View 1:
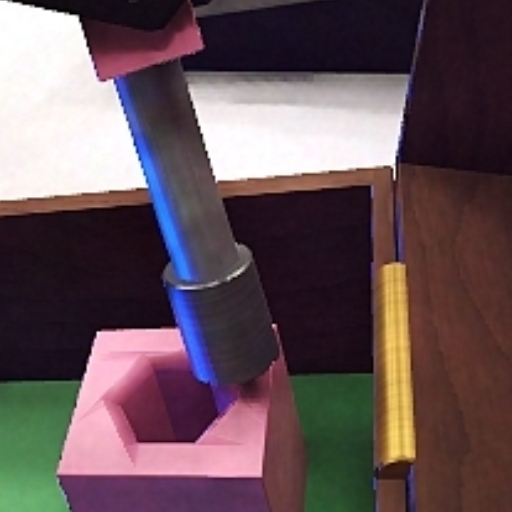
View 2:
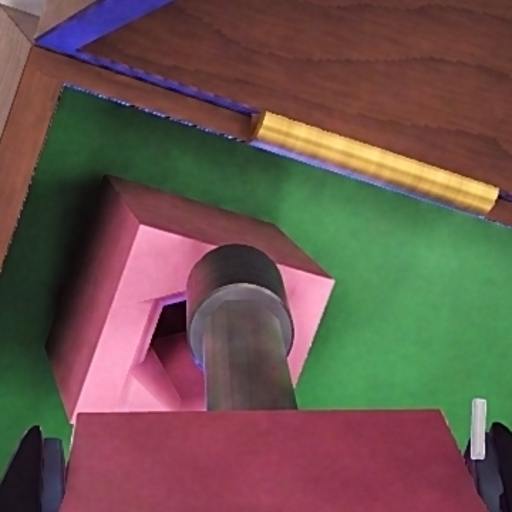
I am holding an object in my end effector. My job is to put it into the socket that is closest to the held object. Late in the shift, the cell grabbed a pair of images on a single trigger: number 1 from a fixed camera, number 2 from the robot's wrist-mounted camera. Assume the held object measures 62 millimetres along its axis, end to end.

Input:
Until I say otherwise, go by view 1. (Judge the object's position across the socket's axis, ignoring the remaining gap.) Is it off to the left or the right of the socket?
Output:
right

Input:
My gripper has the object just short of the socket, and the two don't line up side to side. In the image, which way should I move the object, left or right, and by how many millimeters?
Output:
Left, 9.5 mm

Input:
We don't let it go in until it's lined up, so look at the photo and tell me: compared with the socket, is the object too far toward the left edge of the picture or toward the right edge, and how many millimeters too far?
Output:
Toward the right edge, 9.5 mm

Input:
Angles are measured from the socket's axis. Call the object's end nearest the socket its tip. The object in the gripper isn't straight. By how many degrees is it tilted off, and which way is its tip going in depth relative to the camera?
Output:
12°, tip toward the camera

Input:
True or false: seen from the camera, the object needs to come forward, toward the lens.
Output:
False
